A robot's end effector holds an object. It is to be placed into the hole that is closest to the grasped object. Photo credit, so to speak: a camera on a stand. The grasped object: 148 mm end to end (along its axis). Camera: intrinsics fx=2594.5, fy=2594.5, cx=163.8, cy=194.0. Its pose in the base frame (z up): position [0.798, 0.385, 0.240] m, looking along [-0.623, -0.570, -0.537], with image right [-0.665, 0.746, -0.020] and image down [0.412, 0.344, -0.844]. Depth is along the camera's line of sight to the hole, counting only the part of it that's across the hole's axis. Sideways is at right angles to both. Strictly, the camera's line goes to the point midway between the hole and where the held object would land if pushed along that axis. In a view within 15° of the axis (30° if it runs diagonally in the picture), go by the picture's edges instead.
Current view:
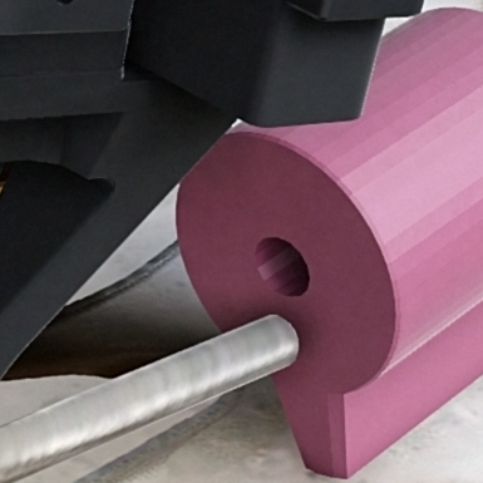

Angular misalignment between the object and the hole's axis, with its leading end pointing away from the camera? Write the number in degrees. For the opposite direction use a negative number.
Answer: -2

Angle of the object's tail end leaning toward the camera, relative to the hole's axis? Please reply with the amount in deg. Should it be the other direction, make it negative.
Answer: -2

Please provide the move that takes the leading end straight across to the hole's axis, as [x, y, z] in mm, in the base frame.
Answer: [0.0, -3.7, 8.6]

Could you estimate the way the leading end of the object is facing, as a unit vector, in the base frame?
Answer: [-0.98, 0.16, -0.10]

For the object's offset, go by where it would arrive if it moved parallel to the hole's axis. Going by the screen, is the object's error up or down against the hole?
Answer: The error is down on the screen.

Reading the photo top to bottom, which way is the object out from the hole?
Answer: Toward the bottom

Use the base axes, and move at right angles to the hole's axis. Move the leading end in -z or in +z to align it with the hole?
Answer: +z

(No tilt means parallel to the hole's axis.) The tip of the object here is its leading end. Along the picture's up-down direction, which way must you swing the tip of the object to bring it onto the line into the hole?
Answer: Upward

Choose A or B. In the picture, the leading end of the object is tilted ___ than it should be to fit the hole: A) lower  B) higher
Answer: A

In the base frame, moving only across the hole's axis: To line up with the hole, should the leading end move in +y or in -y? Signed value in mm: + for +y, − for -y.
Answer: -4

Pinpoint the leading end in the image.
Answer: [286, 337]

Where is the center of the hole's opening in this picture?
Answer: [282, 267]

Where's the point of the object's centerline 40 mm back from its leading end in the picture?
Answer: [60, 428]

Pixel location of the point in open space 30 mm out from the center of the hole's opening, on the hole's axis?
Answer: [139, 363]

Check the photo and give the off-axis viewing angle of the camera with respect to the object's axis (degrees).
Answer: 54 deg

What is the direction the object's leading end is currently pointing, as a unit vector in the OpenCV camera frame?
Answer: [0.77, -0.27, 0.57]

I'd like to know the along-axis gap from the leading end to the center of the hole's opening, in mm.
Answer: 3 mm

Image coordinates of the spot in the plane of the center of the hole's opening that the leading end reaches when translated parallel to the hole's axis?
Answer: [301, 326]

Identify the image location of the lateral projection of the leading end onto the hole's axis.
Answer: [266, 277]

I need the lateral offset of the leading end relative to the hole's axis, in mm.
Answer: 9 mm

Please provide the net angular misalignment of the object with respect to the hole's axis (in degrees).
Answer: 11 deg
